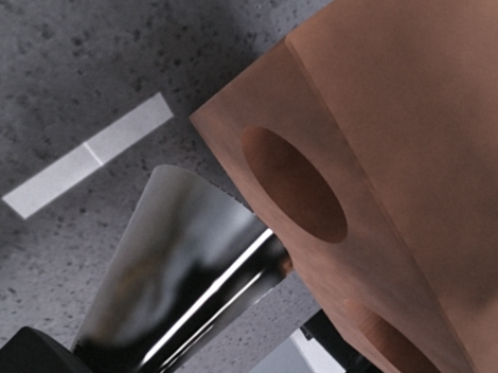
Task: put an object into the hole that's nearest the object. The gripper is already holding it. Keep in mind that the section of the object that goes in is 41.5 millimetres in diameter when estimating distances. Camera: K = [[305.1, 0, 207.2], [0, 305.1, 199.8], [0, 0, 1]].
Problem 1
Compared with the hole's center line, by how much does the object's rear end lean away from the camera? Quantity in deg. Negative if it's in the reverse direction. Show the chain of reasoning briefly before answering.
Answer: If it were straight, the object would be seen about 84° from end-on
It's seen about 74° from end-on
Its rear end leans 84 - 74 = 10° towards the camera, so its leading end points away from the camera
So: -10
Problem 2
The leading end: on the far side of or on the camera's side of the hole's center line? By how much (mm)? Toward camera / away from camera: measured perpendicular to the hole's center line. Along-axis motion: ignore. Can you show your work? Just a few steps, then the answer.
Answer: Leading end at (218, 223), hole at (287, 186)
Gap along the axis ≈ 24.4 mm
Pushed straight in, it lands at (291, 164)
Its miss has a component of 16.7 px towards the camera
Scale that way ≈ 1.35 px/mm
Offset = 16.7 / 1.35 = 12.4 mm
So: 12.4 mm to the camera's side
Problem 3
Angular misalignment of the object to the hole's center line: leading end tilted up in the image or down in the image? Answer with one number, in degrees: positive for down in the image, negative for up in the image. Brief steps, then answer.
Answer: Leading end at (218, 223)
30 mm back along its center line: (139, 328)
If it were straight, that would be at (121, 301)
The difference has a component of 31.5 px down in the image
At about 4.4 px/mm, that's 31.5 / 4.4 = 7.2 mm
Its rear end leans asin(7.2 / 30) = 14° that way, so its leading end points up in the image
So: -14
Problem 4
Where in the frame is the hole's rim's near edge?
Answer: (315, 167)
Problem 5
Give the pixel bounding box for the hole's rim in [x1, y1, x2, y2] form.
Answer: [240, 125, 347, 243]
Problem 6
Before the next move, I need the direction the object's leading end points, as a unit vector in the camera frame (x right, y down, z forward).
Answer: [0.59, -0.74, 0.31]
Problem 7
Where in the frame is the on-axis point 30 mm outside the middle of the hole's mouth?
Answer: (209, 250)
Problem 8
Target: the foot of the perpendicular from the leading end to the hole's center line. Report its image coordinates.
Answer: (224, 238)
